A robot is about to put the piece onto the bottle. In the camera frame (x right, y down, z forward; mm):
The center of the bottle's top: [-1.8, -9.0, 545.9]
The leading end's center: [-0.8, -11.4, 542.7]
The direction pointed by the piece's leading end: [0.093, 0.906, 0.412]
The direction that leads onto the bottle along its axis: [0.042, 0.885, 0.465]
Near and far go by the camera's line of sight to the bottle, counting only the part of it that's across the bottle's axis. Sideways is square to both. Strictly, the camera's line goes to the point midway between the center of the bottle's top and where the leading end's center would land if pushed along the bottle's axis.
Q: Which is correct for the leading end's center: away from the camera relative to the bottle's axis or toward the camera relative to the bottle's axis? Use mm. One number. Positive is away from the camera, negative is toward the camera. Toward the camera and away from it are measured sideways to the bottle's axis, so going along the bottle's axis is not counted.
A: -1.8
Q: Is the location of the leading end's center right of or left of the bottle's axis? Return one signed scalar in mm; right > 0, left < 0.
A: 1.1
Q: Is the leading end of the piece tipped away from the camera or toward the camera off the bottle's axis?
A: toward
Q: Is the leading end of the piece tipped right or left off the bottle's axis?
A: right
